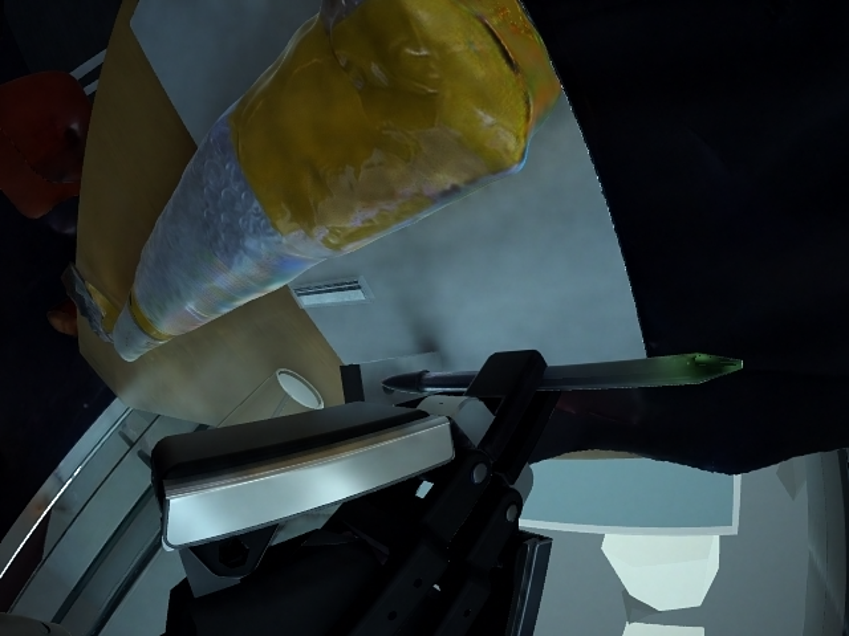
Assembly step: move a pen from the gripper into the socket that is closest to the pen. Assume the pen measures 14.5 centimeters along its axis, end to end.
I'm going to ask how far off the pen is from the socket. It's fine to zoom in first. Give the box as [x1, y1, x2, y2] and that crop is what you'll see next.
[300, 330, 440, 470]
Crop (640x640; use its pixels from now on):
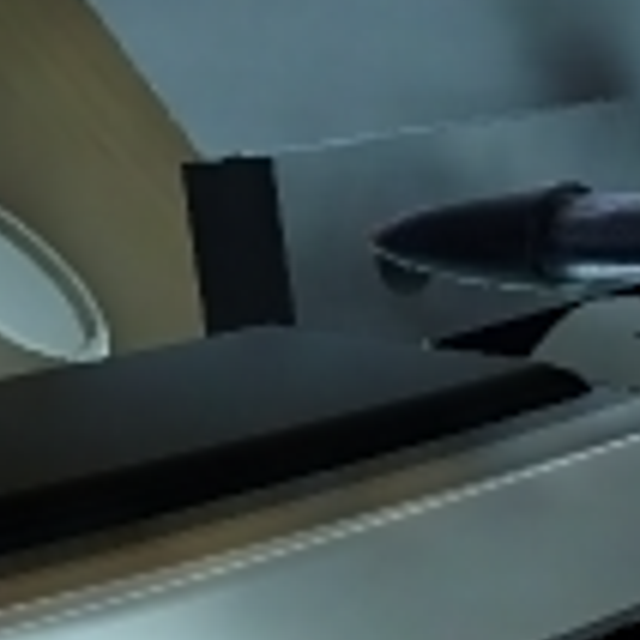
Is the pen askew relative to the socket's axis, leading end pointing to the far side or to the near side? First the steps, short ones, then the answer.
Leading end at [375, 239]
30 mm back along its center line: [572, 234]
If it were straight, that would be at [601, 225]
The difference has a component of 28.0 px to the near side
At about 7.42 px/mm, that's 28.0 / 7.42 = 3.8 mm
Its rear end leans asin(3.8 / 30) = 7° that way, so its leading end points to the far side
=> far side
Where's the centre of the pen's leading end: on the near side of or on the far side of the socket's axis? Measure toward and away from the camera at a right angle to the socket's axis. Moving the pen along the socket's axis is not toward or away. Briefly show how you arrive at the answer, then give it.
Leading end at [375, 239], socket at [406, 257]
Gap along the axis ≈ 3.9 mm
Pushed straight in, it lands at [350, 240]
Its miss has a component of 55.2 px to the near side
Scale that way ≈ 7.13 px/mm
Offset = 55.2 / 7.13 = 7.7 mm
=> near side
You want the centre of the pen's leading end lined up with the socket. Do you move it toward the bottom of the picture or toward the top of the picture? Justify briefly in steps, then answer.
Leading end at [375, 239], socket at [406, 257]
Gap along the axis ≈ 3.9 mm
Pushed straight in, it lands at [350, 240]
Its miss has a component of 19.5 px toward the top of the picture
Scale that way ≈ 9.64 px/mm
Offset = 19.5 / 9.64 = 2.0 mm
=> down
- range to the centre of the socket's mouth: 19.7 cm
